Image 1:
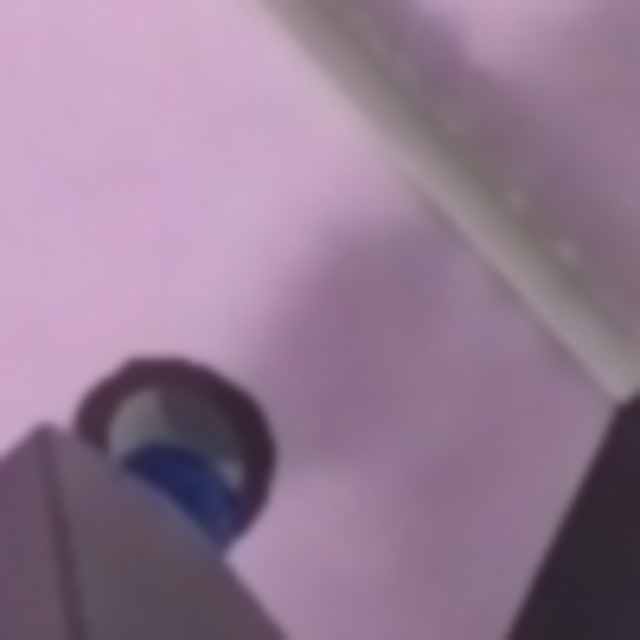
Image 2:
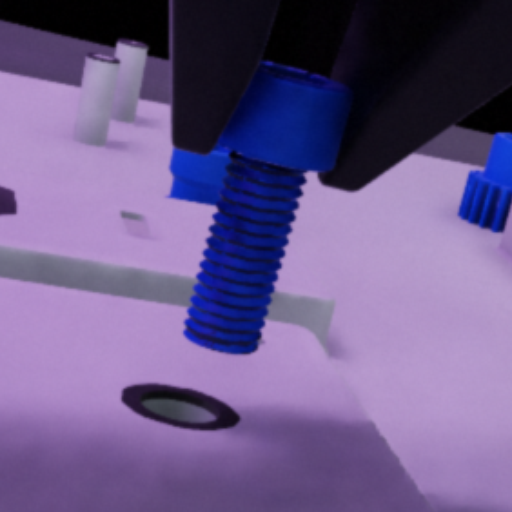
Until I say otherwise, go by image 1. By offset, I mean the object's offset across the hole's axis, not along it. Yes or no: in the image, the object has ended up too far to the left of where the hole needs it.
No

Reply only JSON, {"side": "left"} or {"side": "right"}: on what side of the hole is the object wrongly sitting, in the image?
{"side": "right"}
